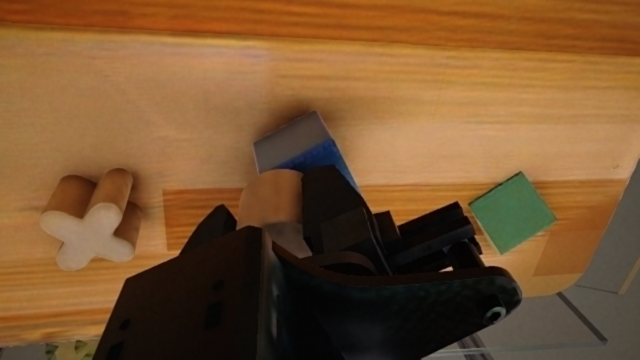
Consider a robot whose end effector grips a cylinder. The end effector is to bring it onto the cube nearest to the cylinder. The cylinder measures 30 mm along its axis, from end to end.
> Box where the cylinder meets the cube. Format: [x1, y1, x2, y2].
[120, 60, 420, 360]
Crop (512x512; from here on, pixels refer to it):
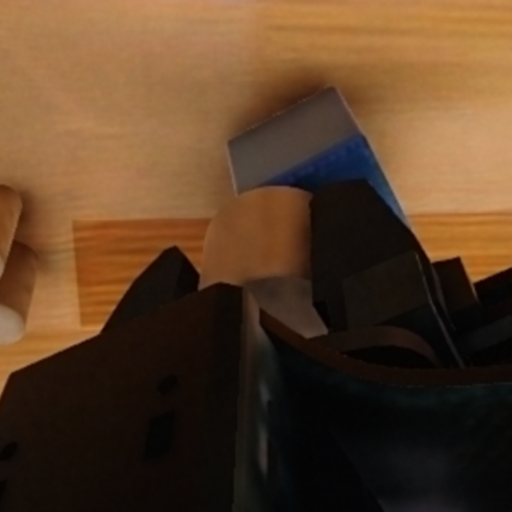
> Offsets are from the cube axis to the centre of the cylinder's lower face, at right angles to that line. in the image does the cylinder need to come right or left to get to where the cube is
right
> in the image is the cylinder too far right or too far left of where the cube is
too far left
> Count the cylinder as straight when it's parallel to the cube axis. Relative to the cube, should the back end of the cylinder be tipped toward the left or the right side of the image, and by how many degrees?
Toward the right side, 6.7 degrees
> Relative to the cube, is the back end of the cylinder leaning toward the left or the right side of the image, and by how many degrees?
Toward the left side, 6.7 degrees
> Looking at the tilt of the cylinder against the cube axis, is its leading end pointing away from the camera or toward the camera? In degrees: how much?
Away, 1.8°
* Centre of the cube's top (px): (332, 226)
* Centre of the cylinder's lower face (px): (277, 247)
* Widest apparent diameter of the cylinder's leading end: 144 px
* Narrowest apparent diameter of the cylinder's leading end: 120 px
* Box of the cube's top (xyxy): [234, 135, 422, 307]
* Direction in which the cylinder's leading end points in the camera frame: [-0.08, -0.50, 0.86]
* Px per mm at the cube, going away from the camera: 4.0
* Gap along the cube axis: 2 mm
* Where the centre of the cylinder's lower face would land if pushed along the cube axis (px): (275, 241)
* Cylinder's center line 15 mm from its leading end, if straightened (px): (287, 291)
